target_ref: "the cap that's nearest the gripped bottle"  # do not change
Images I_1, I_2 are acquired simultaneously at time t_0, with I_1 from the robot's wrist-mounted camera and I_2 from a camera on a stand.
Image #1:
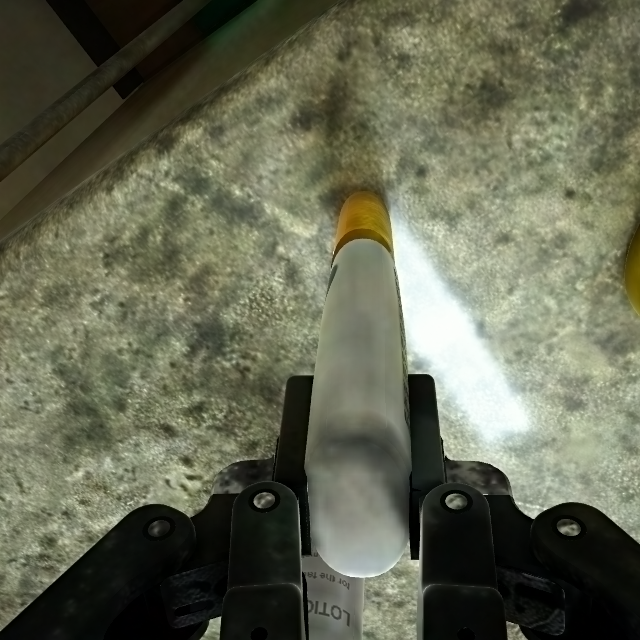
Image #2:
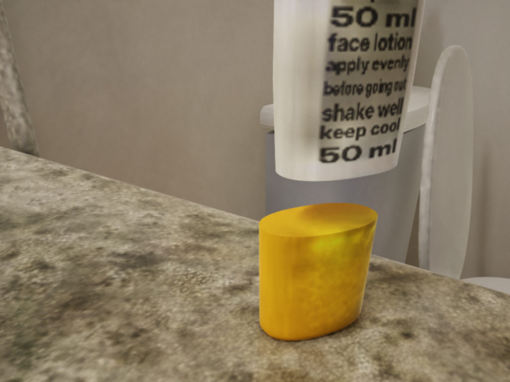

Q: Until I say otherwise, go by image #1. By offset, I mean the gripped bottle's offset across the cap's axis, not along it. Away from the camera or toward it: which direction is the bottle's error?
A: Toward the camera.

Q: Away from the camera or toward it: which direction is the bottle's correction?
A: Away from the camera.

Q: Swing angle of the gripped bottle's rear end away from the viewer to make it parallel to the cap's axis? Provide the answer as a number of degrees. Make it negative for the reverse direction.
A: -1

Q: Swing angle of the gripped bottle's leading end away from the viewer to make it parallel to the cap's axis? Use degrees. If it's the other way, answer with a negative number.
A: 1
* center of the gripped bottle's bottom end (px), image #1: [364, 299]
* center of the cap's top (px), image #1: [363, 286]
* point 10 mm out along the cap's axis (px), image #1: [363, 302]
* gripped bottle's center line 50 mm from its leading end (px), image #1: [361, 409]
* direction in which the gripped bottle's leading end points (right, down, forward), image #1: [0.06, -0.53, 0.85]
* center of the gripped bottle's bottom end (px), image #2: [338, 166]
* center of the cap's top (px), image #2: [320, 218]
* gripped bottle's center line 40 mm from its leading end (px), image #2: [350, 18]
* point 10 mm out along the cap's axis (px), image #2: [322, 186]
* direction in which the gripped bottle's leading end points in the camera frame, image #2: [-0.02, 0.93, 0.36]
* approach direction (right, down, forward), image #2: [-0.03, 0.94, 0.35]
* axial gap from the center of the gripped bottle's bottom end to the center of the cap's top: 15.9 mm
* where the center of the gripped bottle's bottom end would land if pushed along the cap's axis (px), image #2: [333, 217]
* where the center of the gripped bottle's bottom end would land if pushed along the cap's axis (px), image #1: [365, 274]
